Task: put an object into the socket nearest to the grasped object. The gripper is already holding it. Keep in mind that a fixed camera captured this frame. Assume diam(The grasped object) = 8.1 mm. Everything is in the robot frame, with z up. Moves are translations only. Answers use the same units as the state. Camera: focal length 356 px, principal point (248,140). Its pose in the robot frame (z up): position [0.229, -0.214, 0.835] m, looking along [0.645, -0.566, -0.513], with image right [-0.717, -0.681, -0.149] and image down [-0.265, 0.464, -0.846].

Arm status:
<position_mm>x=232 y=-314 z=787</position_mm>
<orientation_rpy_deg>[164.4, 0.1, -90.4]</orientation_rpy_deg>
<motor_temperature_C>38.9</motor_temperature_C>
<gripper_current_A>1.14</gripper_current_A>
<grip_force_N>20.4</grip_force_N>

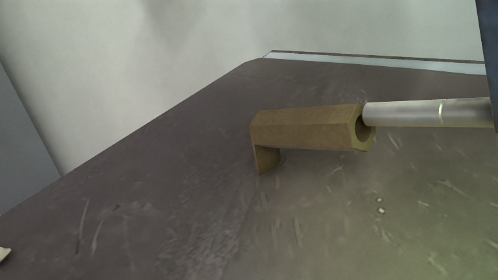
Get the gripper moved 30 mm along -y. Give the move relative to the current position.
x=0 y=-30 z=0

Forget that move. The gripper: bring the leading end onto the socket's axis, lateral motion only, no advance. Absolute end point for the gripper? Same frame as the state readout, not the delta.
x=231 y=-312 z=783
